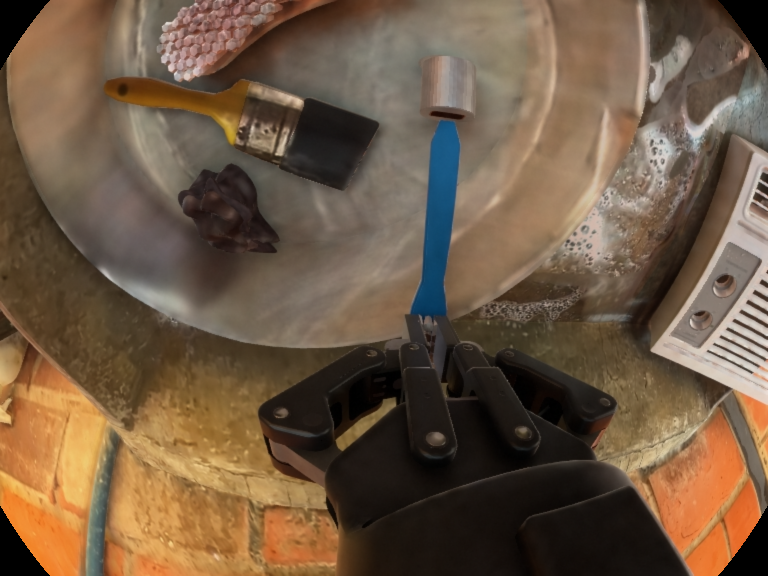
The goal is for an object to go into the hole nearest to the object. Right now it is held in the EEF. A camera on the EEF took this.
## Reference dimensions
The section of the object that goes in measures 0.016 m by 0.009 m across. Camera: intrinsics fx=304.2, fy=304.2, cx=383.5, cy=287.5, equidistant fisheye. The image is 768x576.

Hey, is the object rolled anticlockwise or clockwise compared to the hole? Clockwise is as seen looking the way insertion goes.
anticlockwise
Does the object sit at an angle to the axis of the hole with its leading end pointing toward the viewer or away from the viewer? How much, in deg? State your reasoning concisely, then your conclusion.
If it were straight, the object would be seen about 75° from end-on
It's seen about 76° from end-on
Its rear end leans 76 - 75 = 1° away from the viewer, so its leading end points toward the viewer
Final answer: toward, 1°
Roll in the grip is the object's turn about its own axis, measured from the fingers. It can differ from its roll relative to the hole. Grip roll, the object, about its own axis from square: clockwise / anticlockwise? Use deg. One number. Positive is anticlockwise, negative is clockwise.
+10
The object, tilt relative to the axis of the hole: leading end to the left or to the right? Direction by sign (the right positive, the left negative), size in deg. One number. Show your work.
Leading end at (447, 121)
50 mm back along its center line: (440, 212)
If it were straight, that would be at (440, 212)
The difference has a component of 0.2 px to the left
At about 1.87 px/mm, that's 0.2 / 1.87 = 0.1 mm
Its rear end leans asin(0.1 / 50) = 0° that way
Final answer: 0
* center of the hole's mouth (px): (447, 115)
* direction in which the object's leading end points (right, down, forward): [0.06, -0.95, -0.32]
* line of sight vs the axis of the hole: 74°
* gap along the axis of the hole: 4.6 mm
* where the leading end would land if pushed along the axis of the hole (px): (447, 113)
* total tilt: 1°
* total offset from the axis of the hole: 3.4 mm
